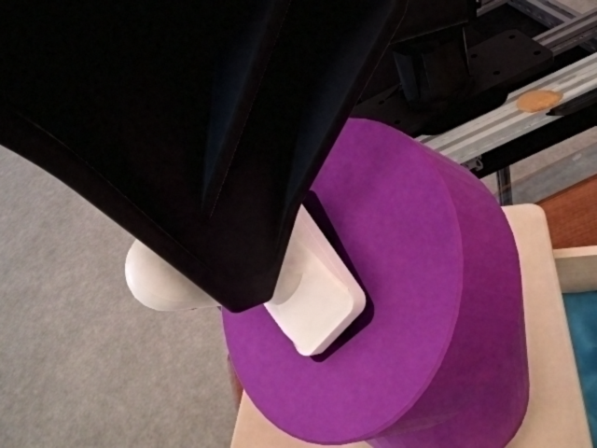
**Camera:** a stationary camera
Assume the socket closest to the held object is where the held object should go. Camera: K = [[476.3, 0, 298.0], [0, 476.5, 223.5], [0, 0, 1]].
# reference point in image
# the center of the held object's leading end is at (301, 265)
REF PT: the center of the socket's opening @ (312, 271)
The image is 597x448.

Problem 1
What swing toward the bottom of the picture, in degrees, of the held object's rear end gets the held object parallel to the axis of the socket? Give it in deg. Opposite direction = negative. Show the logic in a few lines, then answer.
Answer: Leading end at (301, 265)
50 mm back along its center line: (148, 268)
If it were straight, that would be at (146, 238)
The difference has a component of 28.8 px toward the bottom of the picture
At about 4.42 px/mm, that's 28.8 / 4.42 = 6.5 mm
Its rear end leans asin(6.5 / 50) = 7° that way, so its leading end points toward the top of the picture
Answer: -7
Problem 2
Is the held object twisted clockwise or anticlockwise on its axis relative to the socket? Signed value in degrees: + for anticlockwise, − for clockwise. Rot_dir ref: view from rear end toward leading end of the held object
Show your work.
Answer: Across its leading end, its midline runs from (265, 209) to (344, 332)
Matched to the socket, that would run from (268, 206) to (340, 335)
So it's rolled about 4° anticlockwise
Answer: 4
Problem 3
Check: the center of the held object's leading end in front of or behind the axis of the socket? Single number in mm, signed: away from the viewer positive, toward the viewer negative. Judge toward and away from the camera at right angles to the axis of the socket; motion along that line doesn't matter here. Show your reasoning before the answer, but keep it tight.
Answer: Leading end at (301, 265), socket at (312, 271)
Gap along the axis ≈ 5.3 mm
Pushed straight in, it lands at (313, 267)
Its miss has a component of 0.3 px toward the viewer
Scale that way ≈ 2.3 px/mm
Offset = 0.3 / 2.3 = 0.1 mm
Answer: -0.1
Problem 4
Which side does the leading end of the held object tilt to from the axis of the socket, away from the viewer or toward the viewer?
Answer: away
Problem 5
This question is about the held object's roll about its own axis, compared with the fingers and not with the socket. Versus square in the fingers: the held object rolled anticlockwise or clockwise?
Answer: clockwise
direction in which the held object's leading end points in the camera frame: [0.70, 0.05, 0.72]
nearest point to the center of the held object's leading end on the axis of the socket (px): (300, 269)
